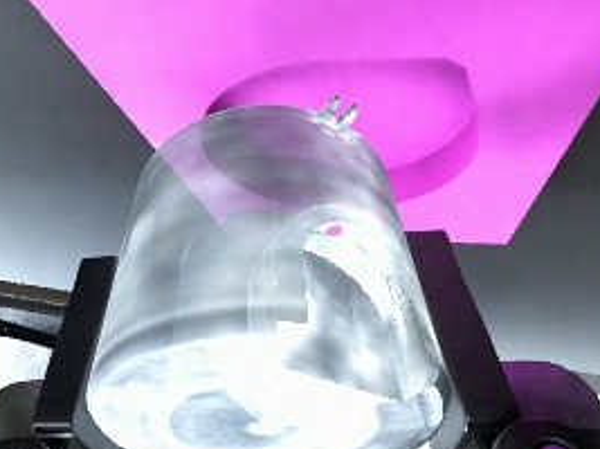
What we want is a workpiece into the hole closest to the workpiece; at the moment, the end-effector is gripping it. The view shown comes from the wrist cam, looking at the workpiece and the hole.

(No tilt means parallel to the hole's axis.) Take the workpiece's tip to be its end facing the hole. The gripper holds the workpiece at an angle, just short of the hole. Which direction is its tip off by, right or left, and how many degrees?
Left, 8 degrees
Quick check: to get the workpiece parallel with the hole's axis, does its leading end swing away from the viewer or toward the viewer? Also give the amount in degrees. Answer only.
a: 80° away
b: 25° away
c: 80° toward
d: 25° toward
d
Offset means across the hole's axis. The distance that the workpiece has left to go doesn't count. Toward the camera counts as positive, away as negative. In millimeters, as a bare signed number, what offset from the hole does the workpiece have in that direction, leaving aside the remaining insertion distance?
-4.4
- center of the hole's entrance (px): [336, 150]
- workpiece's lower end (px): [265, 213]
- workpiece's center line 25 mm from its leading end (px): [268, 298]
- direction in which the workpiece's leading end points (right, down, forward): [0.03, -0.75, 0.66]
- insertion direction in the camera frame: [0.15, -0.95, 0.28]
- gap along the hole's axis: 15.4 mm
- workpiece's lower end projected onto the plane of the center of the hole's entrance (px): [273, 155]
